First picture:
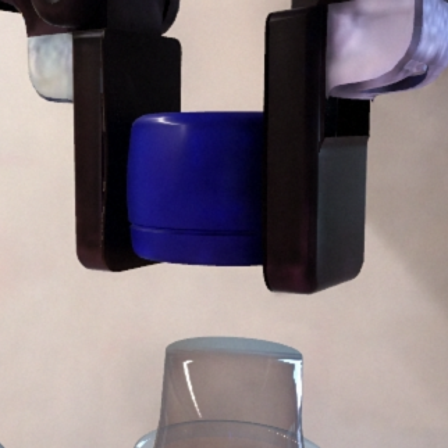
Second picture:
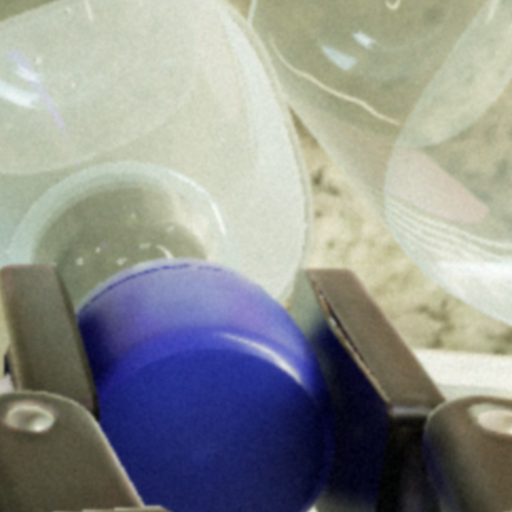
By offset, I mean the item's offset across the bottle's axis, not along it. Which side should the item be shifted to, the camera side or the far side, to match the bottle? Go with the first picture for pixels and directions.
The far side, 2.1 mm.

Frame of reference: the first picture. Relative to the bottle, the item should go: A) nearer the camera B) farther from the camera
B

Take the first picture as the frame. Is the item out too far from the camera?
No

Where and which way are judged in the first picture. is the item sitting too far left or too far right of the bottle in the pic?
too far left
